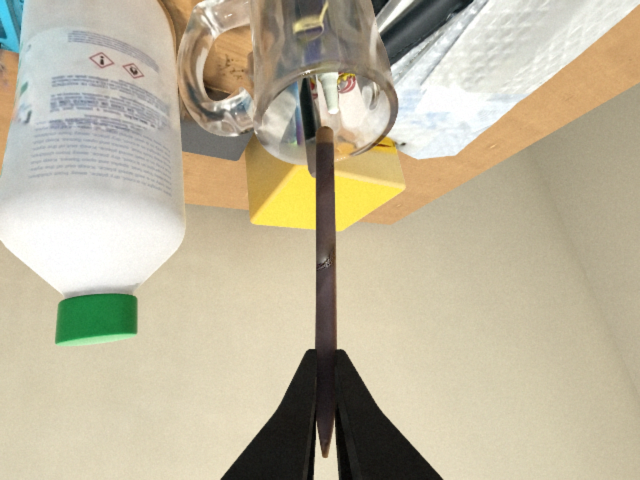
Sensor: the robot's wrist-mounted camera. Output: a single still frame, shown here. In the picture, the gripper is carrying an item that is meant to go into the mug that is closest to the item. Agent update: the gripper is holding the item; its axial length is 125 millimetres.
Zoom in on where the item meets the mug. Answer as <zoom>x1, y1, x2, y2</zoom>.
<zoom>190, 0, 500, 310</zoom>
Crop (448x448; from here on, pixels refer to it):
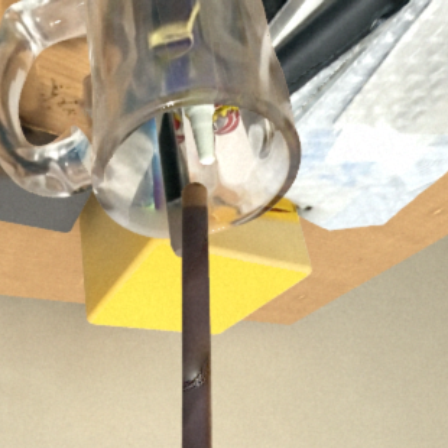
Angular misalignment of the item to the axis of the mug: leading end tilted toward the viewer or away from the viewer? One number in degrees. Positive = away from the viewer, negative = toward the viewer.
1
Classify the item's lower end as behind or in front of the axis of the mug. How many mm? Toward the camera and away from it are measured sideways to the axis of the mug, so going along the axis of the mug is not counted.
in front, 14.7 mm
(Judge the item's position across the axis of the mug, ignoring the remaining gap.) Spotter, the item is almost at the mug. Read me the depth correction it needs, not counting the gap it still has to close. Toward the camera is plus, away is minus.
-14.7 mm
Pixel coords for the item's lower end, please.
[194, 187]
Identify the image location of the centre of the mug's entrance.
[197, 183]
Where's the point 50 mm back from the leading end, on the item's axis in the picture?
[195, 339]
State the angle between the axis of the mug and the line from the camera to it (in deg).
51°
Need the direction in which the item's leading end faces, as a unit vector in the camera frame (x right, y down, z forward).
[0.00, -0.94, 0.33]
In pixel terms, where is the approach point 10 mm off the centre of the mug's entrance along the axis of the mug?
[202, 206]
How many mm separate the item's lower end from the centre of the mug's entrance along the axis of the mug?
13.3 mm
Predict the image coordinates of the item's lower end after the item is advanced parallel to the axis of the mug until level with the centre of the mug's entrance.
[188, 153]
